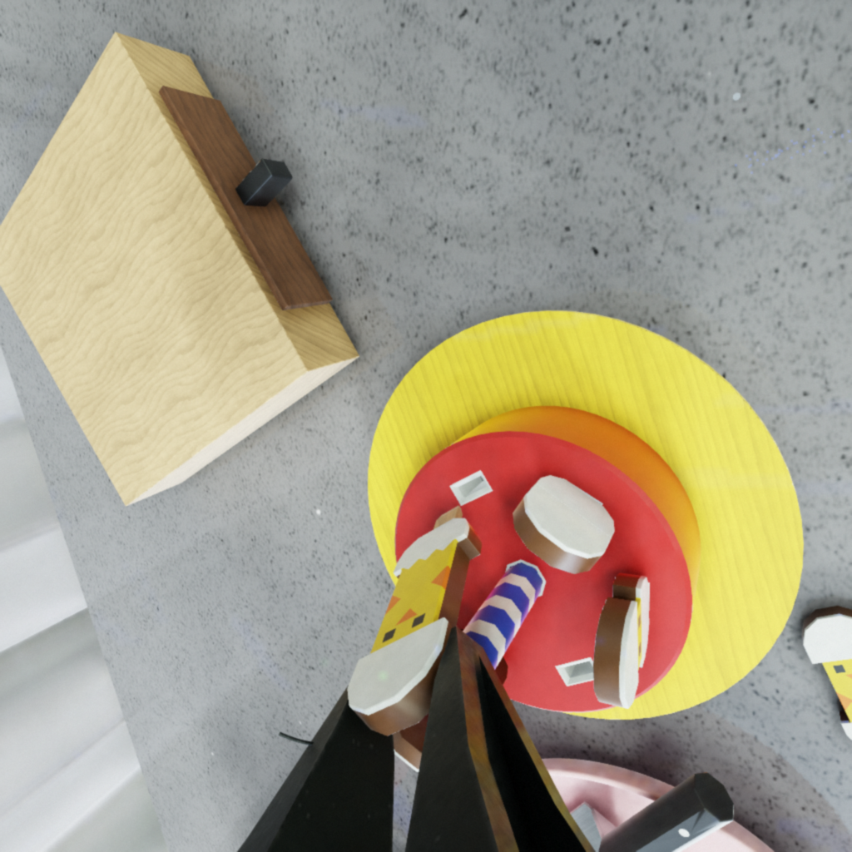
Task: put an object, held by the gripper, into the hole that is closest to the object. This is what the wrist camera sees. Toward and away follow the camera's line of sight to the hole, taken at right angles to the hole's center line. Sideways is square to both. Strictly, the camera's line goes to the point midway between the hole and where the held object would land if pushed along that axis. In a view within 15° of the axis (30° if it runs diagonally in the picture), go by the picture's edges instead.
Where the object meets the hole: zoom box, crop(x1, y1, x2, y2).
crop(380, 440, 510, 570)
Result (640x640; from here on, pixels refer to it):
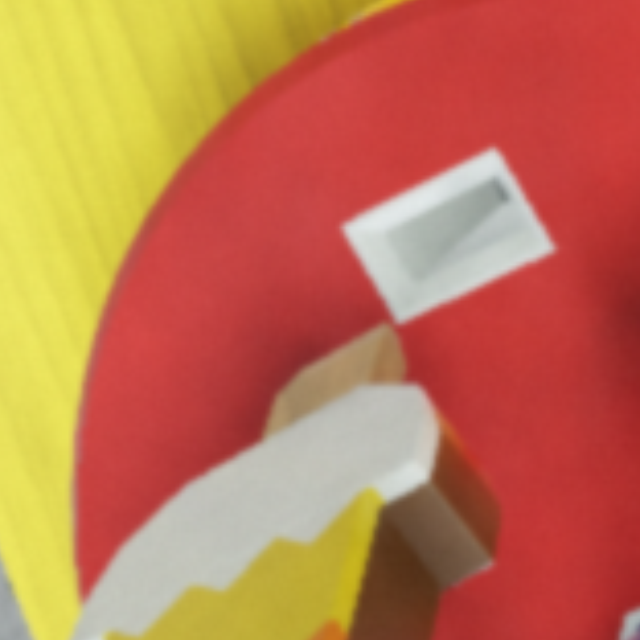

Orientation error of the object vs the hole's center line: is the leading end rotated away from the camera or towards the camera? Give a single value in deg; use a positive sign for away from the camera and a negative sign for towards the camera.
+8

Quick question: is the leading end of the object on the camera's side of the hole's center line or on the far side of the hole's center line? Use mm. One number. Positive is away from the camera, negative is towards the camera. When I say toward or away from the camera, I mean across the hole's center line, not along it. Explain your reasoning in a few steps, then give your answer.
Leading end at (349, 353), hole at (446, 237)
Gap along the axis ≈ 9.5 mm
Pushed straight in, it lands at (407, 301)
Its miss has a component of 70.8 px away from the camera
Scale that way ≈ 12.1 px/mm
Offset = 70.8 / 12.1 = 5.9 mm
Final answer: +5.9

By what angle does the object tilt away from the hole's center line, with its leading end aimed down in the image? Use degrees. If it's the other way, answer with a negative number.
-16

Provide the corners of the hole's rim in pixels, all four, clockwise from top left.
(360, 233), (491, 167), (535, 241), (402, 305)
